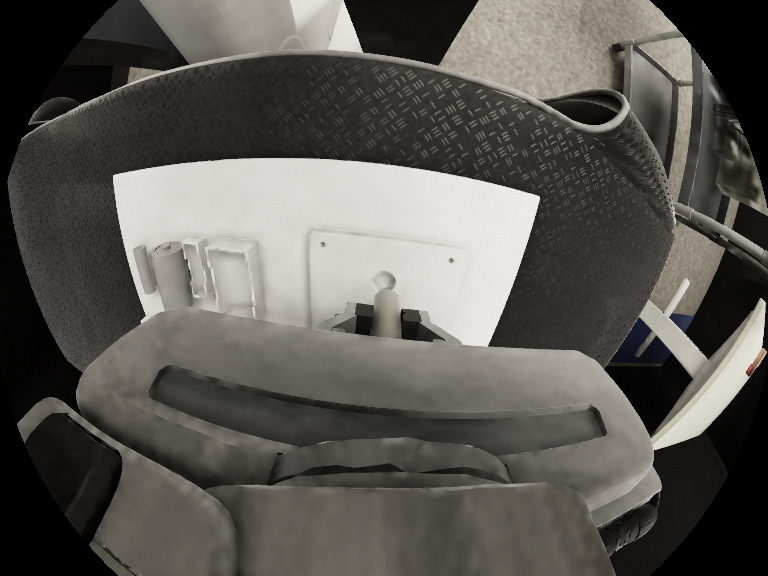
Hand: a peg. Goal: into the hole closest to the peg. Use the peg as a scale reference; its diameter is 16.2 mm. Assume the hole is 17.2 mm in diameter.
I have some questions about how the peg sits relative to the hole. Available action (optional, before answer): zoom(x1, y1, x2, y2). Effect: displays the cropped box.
zoom(340, 230, 460, 350)
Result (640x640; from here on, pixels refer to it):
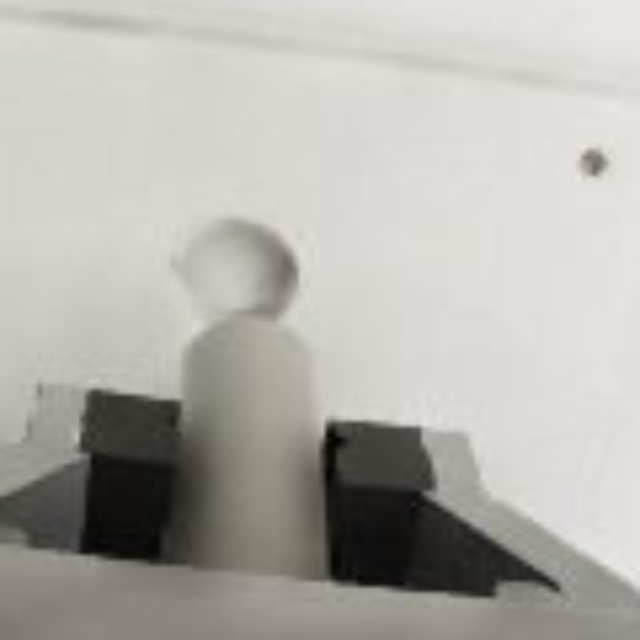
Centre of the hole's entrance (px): (233, 278)
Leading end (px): (248, 375)
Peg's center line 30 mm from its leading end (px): (244, 533)
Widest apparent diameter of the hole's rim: 129 px
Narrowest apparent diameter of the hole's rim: 112 px
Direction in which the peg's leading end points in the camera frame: [0.02, -0.48, 0.87]
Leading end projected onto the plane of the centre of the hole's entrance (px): (254, 257)

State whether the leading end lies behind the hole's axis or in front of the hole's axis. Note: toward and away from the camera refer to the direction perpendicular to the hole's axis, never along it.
In front

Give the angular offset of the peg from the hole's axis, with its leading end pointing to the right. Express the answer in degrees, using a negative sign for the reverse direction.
-1

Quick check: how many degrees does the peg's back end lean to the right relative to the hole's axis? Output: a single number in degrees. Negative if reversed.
1

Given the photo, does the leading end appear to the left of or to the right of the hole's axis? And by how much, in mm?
Right, 2.6 mm

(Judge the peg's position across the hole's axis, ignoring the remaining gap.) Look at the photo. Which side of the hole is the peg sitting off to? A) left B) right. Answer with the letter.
B
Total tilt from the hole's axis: 1°
